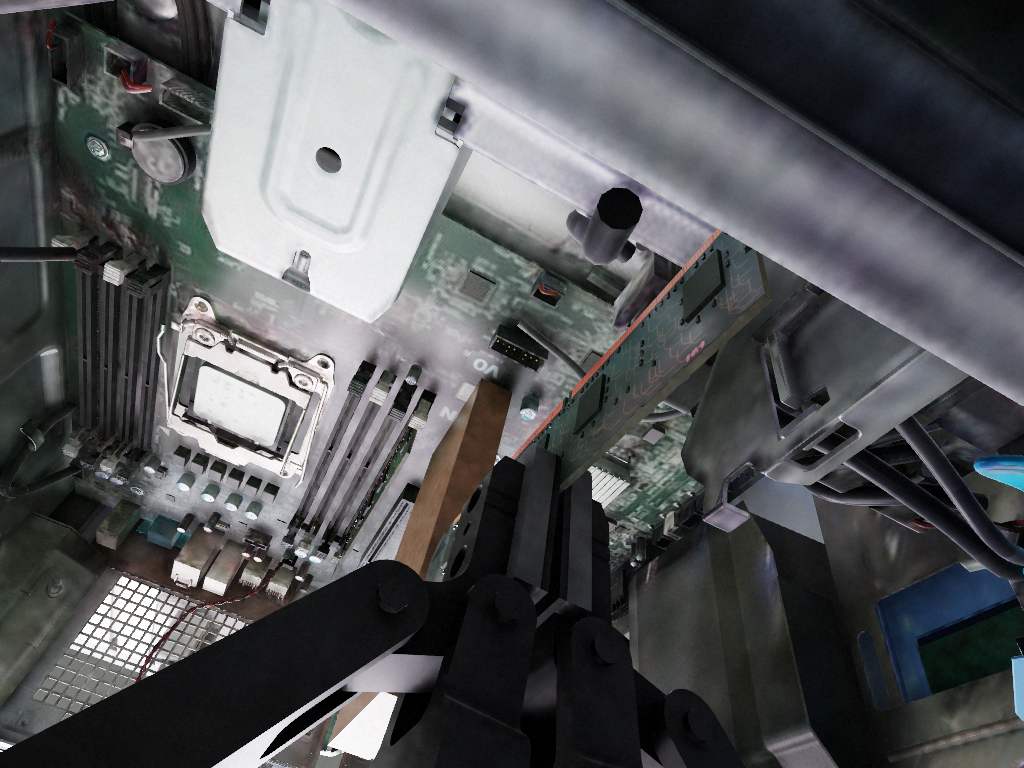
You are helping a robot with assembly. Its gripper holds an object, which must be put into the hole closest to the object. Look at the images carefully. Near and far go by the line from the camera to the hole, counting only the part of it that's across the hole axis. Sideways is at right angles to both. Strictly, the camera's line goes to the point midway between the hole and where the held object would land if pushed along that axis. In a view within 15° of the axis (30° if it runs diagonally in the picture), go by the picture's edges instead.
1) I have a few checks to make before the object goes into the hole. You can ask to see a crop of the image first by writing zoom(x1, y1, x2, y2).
zoom(370, 270, 800, 700)
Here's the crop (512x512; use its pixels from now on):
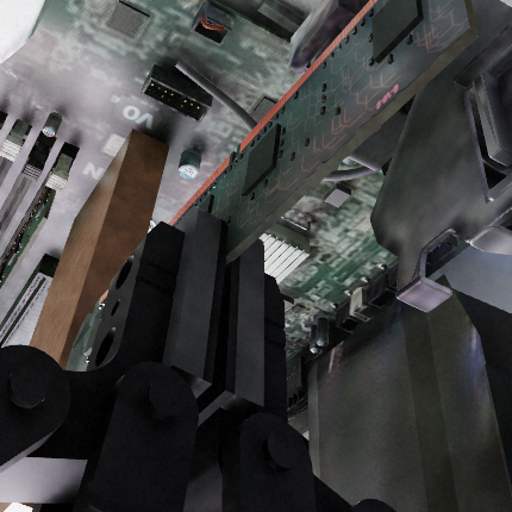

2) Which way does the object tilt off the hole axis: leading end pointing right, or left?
left

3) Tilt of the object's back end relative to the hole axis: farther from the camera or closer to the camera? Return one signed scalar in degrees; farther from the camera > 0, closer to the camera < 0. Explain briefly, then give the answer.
Leading end at (83, 353)
50 mm back along its center line: (174, 260)
If it were straight, that would be at (168, 251)
The difference has a component of 3.6 px closer to the camera
At about 3.5 px/mm, that's 3.6 / 3.5 = 1.0 mm
Its back end leans asin(1.0 / 50) = 1° that way, so its leading end points farther from the camera
Final answer: -1

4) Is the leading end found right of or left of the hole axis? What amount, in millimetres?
left, 1.8 mm

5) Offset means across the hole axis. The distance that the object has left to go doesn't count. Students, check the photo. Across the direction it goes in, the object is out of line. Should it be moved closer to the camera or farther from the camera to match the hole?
Farther
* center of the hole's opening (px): (74, 373)
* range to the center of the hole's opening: 20.8 cm
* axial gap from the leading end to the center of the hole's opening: 12.8 mm
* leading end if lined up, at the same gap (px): (92, 353)
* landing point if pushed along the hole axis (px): (65, 374)
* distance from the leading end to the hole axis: 2.7 mm
